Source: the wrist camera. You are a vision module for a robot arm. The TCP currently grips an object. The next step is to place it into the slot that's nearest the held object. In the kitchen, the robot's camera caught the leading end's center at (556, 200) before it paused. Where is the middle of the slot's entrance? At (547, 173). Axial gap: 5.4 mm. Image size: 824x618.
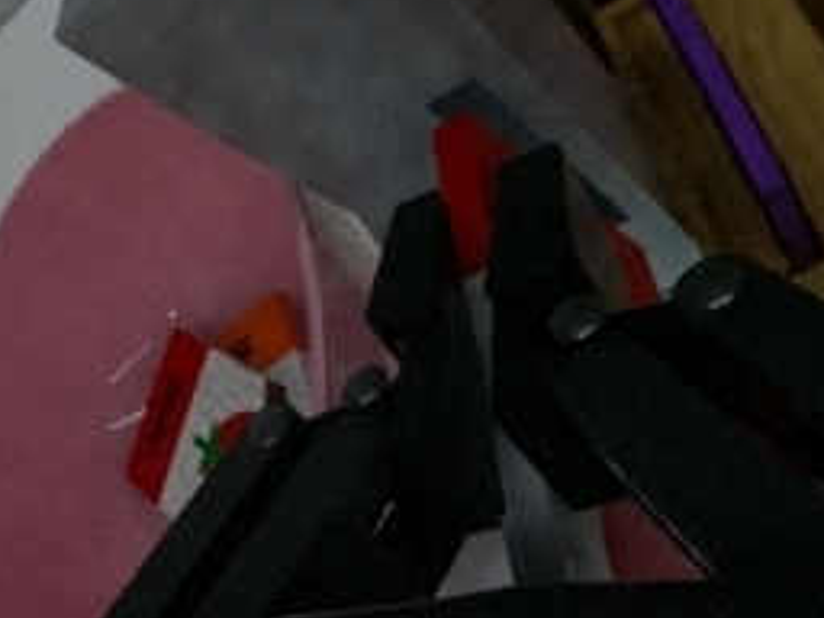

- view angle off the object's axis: 59 deg
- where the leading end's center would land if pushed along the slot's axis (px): (545, 167)
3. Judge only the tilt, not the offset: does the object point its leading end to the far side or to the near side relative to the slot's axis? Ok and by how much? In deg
far side, 2 deg
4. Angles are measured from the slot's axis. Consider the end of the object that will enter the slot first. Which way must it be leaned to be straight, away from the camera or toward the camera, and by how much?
Toward the camera, 2°
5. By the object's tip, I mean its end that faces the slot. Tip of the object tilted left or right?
Right
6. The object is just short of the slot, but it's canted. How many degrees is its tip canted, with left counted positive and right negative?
-4°
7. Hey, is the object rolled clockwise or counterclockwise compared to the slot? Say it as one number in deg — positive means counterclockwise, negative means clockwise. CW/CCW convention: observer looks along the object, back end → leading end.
+3
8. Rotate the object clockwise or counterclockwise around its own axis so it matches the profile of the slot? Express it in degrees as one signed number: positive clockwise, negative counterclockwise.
+3
